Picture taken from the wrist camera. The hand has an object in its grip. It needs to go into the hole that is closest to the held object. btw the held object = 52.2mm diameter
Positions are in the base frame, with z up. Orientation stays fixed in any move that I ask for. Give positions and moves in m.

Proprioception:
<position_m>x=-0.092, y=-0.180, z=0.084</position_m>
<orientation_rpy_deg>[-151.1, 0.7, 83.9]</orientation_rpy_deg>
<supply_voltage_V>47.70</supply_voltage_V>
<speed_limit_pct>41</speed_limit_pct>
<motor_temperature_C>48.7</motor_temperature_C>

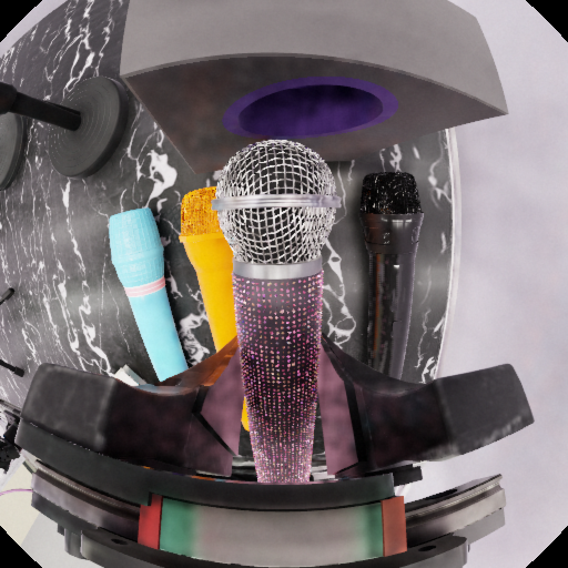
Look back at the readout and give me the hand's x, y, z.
x=-0.092, y=-0.180, z=0.084

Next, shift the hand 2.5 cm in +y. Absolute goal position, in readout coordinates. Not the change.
x=-0.092, y=-0.155, z=0.084
